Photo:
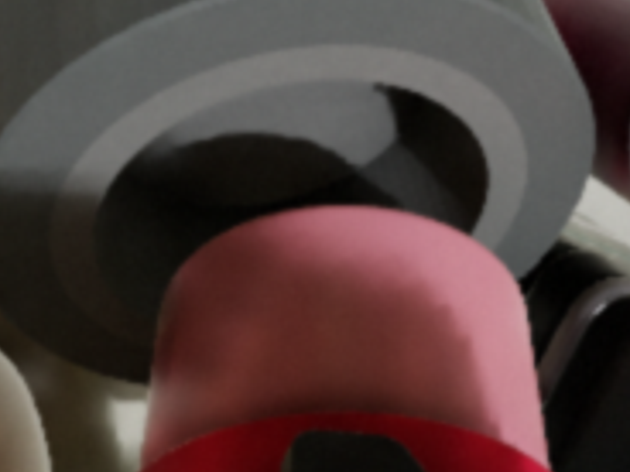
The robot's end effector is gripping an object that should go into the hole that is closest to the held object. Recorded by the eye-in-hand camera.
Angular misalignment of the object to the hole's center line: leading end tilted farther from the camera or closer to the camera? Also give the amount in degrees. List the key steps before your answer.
Leading end at (342, 325)
10 mm back along its center line: (342, 386)
If it were straight, that would be at (359, 388)
The difference has a component of 4.1 px closer to the camera
At about 3.83 px/mm, that's 4.1 / 3.83 = 1.1 mm
Its rear end leans asin(1.1 / 10) = 6° that way, so its leading end points farther from the camera
So: 6° farther

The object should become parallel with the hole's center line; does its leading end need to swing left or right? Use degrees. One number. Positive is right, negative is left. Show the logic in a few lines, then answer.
Leading end at (342, 325)
10 mm back along its center line: (342, 386)
If it were straight, that would be at (359, 388)
The difference has a component of 15.4 px left
At about 7.72 px/mm, that's 15.4 / 7.72 = 2.0 mm
Its rear end leans asin(2.0 / 10) = 12° that way, so its leading end points right
So: -12

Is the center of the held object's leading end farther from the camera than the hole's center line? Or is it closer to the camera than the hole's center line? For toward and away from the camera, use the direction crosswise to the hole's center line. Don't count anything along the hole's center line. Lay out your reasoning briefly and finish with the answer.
Leading end at (342, 325), hole at (295, 225)
Gap along the axis ≈ 9.7 mm
Pushed straight in, it lands at (327, 268)
Its miss has a component of 49.7 px farther from the camera
Scale that way ≈ 4.34 px/mm
Offset = 49.7 / 4.34 = 11.5 mm
So: farther

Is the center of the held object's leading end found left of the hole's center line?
no

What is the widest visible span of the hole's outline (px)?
403

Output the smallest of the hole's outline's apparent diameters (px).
248

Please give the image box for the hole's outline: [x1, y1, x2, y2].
[92, 79, 488, 339]

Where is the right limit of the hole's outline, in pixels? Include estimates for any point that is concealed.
(488, 175)

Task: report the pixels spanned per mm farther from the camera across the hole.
4.6

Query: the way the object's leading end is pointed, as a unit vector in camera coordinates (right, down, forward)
[0.01, -0.72, 0.70]

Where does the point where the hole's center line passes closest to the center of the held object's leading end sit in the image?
(310, 283)
